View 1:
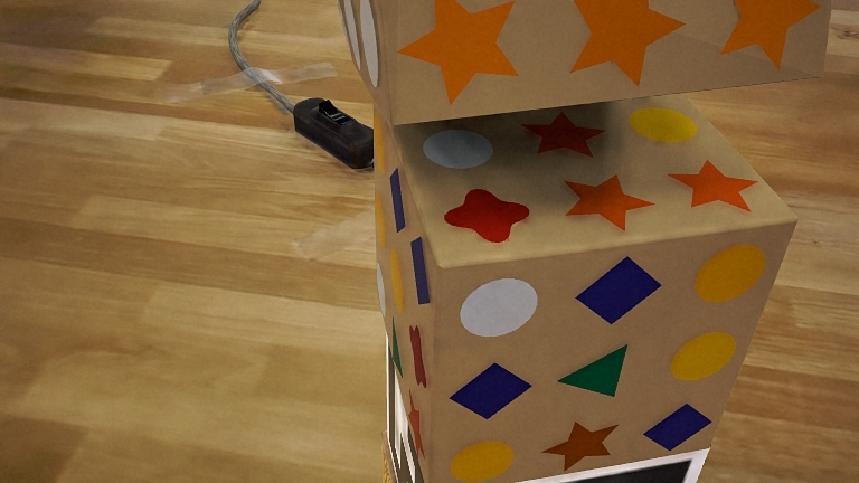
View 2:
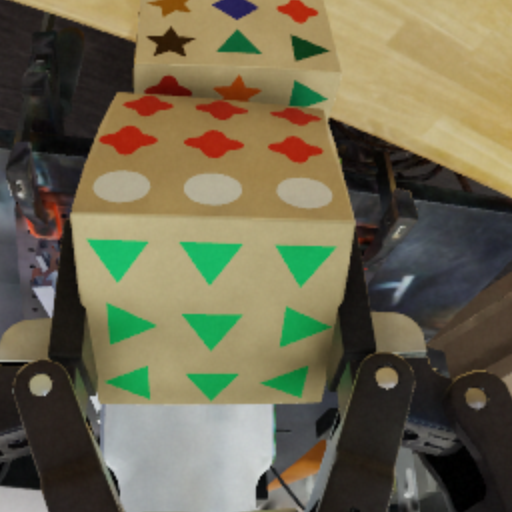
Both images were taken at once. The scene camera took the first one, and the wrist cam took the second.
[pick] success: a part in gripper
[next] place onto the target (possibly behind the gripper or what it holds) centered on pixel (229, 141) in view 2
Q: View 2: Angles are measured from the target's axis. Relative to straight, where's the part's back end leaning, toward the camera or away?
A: It's leaning toward the camera.
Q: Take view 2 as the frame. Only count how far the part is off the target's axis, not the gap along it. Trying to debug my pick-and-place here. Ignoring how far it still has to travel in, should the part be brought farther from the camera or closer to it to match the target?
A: Closer
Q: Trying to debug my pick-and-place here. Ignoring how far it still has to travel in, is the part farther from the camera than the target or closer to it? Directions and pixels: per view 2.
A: Farther
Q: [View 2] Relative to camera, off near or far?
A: Far
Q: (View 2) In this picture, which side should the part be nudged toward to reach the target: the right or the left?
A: It should be nudged toward the right.
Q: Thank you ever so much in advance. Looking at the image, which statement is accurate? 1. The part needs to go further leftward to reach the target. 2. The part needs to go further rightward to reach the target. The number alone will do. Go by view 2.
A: 2
